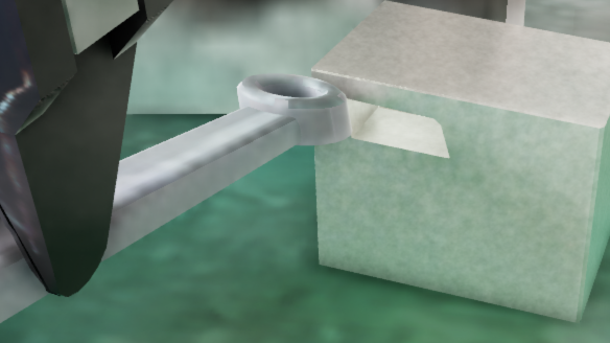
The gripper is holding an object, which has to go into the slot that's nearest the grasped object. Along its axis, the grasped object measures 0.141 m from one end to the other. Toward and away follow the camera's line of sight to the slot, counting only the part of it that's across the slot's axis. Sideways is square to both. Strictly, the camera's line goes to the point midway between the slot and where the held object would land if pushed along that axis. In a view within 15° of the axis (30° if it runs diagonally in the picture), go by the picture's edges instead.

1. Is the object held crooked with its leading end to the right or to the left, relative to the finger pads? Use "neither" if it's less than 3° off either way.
neither

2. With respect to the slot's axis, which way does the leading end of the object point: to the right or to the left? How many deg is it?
8° right

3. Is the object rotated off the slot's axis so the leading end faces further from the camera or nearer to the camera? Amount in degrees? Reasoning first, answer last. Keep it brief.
Leading end at x=317, y=94
50 mm back along its center line: x=150, y=175
If it were straight, that would be at x=155, y=254
The difference has a component of 50.0 px nearer to the camera
At about 5.06 px/mm, that's 50.0 / 5.06 = 9.9 mm
Its back end leans asin(9.9 / 50) = 11° that way, so its leading end points further from the camera
So: 11° further

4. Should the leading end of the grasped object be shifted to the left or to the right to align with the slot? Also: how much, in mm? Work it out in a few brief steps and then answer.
Leading end at x=317, y=94, slot at x=395, y=128
Gap along the axis ≈ 2.1 mm
Pushed straight in, it lands at x=322, y=89
Its miss has a component of 80.1 px to the left
Scale that way ≈ 5.45 px/mm
Offset = 80.1 / 5.45 = 14.7 mm
So: 14.7 mm right

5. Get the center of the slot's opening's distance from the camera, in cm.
18.7 cm

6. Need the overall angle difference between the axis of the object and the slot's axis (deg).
14
